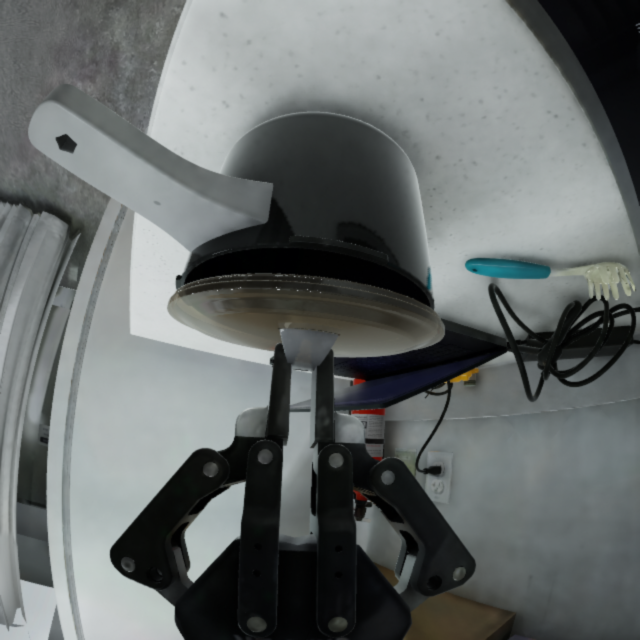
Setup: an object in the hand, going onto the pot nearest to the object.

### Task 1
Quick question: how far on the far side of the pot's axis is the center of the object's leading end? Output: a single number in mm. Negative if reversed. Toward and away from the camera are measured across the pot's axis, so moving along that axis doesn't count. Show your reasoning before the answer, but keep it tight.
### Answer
Leading end at [305, 322], pot at [305, 312]
Gap along the axis ≈ 7.2 mm
Pushed straight on, it lands at [307, 306]
Its miss has a component of 6.9 px nearer to the camera
Scale that way ≈ 0.8 px/mm
Offset = 6.9 / 0.8 = 8.6 mm
Answer: -8.6
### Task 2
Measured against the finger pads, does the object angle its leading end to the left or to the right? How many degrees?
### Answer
right, 2°
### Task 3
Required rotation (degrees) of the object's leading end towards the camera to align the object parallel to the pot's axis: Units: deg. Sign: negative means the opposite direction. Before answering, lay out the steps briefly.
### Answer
If it were straight, the object would be seen about 72° from end-on
It's seen about 77° from end-on
Its rear end leans 77 - 72 = 5° further from the camera, so its leading end points nearer to the camera
Answer: -5
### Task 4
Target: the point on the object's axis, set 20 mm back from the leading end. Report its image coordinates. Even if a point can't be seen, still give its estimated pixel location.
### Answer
[301, 369]
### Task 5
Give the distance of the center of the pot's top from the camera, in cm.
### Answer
14.8 cm
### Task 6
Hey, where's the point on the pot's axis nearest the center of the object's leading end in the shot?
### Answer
[304, 328]
